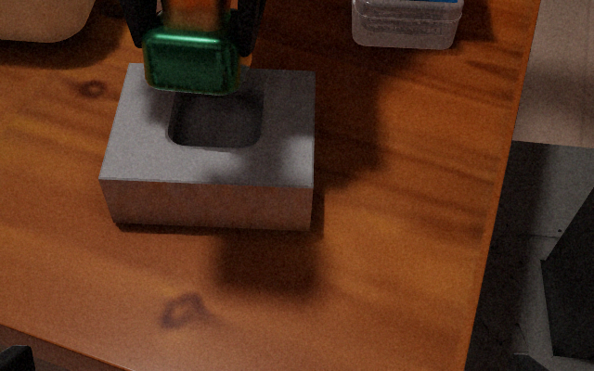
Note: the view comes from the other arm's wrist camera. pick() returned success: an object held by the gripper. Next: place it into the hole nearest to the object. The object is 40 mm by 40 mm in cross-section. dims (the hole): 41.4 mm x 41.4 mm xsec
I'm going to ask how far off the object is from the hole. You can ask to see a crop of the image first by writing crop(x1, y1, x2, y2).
crop(90, 0, 330, 240)
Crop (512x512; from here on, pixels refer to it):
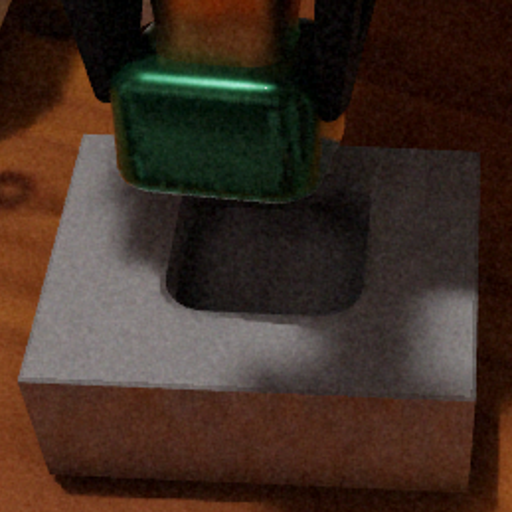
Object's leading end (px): (235, 158)
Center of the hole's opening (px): (270, 239)
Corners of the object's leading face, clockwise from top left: (168, 111), (348, 127), (311, 211), (109, 192)
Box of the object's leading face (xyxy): [109, 111, 348, 211]
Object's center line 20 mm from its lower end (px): (230, 63)
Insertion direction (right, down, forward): [-0.03, 0.60, 0.80]
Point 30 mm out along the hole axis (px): (260, 134)
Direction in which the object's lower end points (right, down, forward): [-0.04, 0.82, 0.57]
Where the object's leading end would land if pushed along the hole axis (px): (244, 238)
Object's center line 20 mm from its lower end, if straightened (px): (226, 81)

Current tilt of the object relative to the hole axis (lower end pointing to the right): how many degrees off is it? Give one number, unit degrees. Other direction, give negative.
-3

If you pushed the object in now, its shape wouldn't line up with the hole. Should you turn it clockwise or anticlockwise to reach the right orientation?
Turn it anticlockwise.

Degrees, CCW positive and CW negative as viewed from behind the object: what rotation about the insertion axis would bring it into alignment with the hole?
6°

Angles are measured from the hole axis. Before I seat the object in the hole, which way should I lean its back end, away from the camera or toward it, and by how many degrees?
Toward the camera, by 18 degrees.

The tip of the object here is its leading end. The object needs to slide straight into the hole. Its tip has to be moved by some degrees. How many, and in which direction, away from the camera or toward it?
18 degrees, away from the camera.

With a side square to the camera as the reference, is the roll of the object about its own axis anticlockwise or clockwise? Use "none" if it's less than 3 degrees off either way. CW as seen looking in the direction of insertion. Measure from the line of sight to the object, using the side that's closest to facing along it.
Clockwise
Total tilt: 19 degrees
